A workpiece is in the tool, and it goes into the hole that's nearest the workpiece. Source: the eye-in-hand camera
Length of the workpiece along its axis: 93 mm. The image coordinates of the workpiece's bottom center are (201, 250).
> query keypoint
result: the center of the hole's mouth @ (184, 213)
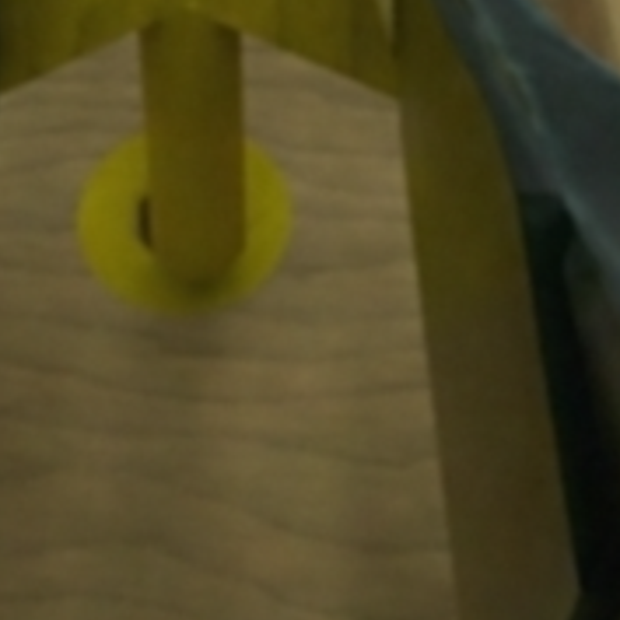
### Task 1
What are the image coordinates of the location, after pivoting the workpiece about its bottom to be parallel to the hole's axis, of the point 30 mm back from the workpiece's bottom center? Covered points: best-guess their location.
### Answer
(194, 63)
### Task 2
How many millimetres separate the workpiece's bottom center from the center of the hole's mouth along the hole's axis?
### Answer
2.2 mm
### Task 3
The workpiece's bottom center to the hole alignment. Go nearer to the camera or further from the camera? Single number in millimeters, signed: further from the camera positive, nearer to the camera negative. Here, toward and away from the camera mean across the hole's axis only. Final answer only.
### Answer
6.1
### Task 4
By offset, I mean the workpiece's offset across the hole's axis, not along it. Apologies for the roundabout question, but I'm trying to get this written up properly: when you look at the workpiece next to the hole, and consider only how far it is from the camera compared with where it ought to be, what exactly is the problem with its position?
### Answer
It's too close to the camera
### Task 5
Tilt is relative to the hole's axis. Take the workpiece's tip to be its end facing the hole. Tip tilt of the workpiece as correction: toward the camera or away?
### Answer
As correction, the tip should be tilted 3° away from the camera.
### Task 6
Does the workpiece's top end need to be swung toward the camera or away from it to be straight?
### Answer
The top end needs to be swung toward the camera.
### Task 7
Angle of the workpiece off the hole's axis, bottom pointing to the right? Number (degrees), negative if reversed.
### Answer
0
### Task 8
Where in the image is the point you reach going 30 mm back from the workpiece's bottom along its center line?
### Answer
(191, 49)
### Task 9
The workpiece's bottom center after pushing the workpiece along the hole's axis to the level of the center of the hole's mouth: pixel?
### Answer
(201, 262)
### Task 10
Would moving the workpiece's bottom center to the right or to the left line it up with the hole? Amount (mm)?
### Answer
Left, 1.6 mm
